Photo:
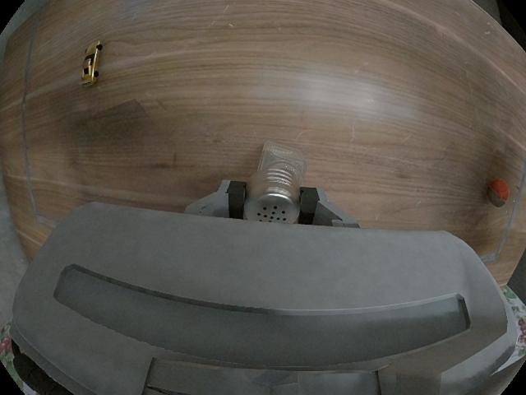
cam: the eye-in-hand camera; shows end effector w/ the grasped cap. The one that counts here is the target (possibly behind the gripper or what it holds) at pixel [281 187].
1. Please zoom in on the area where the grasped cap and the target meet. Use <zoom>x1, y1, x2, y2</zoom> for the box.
<zoom>230, 130, 340, 240</zoom>
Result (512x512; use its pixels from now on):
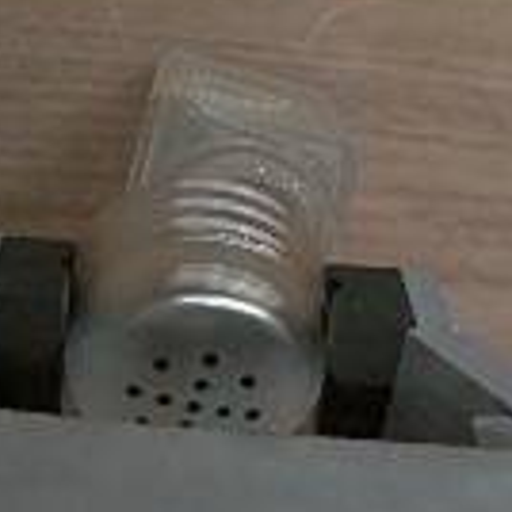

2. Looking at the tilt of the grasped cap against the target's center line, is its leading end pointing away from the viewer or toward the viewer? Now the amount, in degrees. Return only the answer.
toward, 22°

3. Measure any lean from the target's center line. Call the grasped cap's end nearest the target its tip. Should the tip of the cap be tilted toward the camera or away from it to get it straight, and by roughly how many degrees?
Away from the camera, 22°

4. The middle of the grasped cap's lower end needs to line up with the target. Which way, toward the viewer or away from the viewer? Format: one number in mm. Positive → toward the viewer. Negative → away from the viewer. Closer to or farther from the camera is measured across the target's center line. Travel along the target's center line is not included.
-0.7

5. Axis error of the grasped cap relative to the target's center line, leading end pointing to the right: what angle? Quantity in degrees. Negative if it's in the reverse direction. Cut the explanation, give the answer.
1

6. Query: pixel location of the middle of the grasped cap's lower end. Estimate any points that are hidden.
(198, 281)

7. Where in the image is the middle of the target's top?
(237, 266)

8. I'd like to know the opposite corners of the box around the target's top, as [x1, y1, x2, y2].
[130, 160, 343, 366]

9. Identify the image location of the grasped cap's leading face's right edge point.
(322, 280)

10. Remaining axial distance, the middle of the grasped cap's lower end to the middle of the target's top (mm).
9.3 mm

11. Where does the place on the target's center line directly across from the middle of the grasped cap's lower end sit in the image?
(239, 286)

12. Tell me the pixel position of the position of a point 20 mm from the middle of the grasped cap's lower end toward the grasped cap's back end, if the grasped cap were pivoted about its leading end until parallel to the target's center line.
(195, 335)

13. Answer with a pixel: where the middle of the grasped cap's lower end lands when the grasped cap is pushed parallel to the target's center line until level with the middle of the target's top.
(198, 261)
